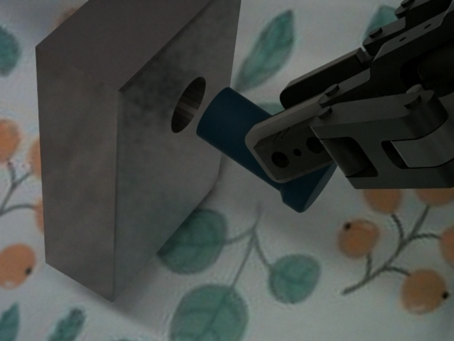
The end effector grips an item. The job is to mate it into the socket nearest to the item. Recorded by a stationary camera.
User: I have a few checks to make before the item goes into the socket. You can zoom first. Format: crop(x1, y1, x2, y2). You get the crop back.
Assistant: crop(140, 20, 410, 290)
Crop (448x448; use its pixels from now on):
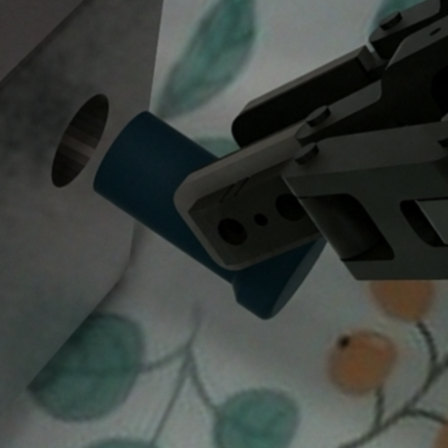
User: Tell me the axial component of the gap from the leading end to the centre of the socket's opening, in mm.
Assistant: 8.9 mm
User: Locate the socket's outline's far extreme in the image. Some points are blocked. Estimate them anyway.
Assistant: (95, 148)
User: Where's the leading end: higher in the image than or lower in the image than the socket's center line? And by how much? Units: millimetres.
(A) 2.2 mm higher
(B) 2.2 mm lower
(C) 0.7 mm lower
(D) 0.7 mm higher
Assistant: A
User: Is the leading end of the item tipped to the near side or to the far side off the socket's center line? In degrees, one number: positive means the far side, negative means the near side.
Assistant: -5
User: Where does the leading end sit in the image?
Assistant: (120, 150)
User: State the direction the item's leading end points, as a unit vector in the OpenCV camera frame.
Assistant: [-0.81, -0.55, 0.20]
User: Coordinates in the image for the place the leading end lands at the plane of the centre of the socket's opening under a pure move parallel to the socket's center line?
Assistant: (87, 133)
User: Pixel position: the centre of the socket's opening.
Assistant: (80, 140)
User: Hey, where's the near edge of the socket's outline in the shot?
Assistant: (64, 132)
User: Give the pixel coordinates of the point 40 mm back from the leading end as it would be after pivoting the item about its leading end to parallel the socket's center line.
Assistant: (276, 232)
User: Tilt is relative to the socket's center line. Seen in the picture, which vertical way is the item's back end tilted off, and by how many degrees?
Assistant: Down, 6°
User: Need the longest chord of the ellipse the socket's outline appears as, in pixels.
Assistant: 104 px
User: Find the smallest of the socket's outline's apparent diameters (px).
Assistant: 35 px
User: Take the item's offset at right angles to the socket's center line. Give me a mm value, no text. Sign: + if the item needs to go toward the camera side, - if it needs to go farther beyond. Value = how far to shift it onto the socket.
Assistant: 1.6
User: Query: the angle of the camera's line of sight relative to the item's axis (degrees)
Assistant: 76°
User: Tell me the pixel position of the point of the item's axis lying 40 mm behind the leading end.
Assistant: (269, 250)
